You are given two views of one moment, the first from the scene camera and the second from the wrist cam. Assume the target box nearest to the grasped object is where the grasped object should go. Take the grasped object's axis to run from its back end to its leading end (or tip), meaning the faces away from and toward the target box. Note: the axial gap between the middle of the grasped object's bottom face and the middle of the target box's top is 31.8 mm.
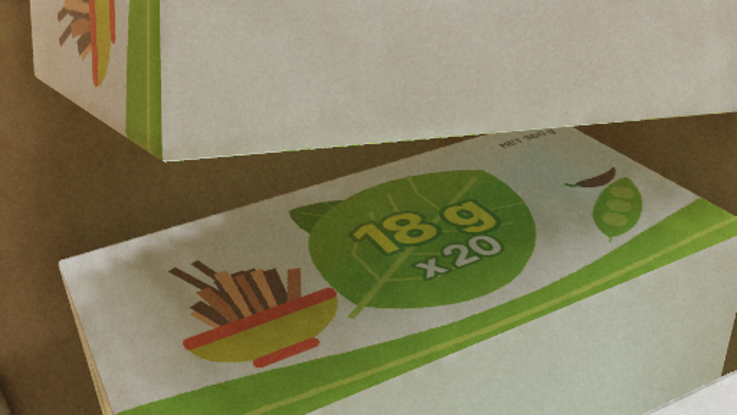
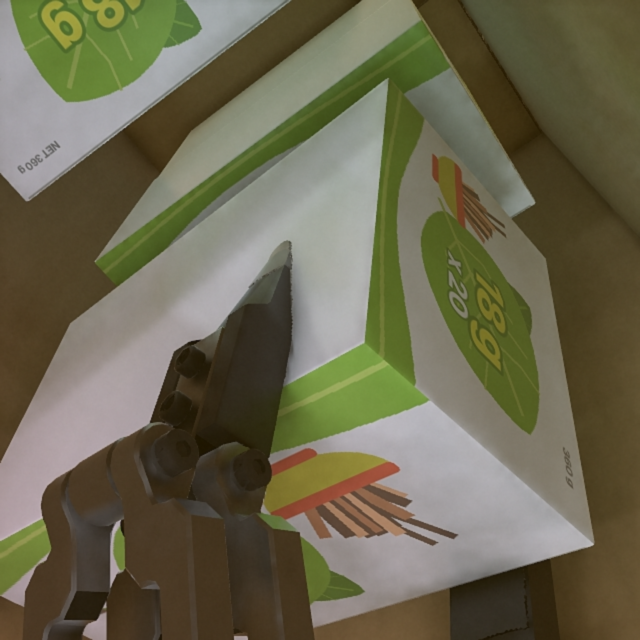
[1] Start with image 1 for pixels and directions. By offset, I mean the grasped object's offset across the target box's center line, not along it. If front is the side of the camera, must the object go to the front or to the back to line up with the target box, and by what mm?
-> To the front, 5.7 mm.
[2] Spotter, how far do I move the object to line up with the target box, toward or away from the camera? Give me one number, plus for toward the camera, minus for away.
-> +5.7 mm
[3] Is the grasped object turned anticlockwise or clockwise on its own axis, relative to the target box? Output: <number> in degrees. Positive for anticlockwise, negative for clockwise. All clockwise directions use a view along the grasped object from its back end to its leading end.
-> 5
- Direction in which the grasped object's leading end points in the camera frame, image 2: [0.11, -0.69, 0.72]
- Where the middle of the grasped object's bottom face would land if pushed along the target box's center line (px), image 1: x=428, y=226
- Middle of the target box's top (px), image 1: x=406, y=241
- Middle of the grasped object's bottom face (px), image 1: x=426, y=97
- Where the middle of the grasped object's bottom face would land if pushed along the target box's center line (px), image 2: x=295, y=250
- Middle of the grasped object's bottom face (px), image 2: x=287, y=291
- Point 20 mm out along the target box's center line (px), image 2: x=303, y=258
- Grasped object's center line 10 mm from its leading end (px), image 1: x=430, y=49
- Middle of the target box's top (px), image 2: x=307, y=234
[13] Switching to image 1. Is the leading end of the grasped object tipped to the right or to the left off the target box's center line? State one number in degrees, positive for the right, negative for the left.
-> -5
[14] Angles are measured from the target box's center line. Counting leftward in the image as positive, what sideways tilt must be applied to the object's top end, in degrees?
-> 5°
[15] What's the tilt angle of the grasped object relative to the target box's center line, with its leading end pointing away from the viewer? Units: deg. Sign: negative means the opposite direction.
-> -14
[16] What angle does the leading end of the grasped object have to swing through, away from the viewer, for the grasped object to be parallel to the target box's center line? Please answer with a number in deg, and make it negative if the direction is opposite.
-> 14
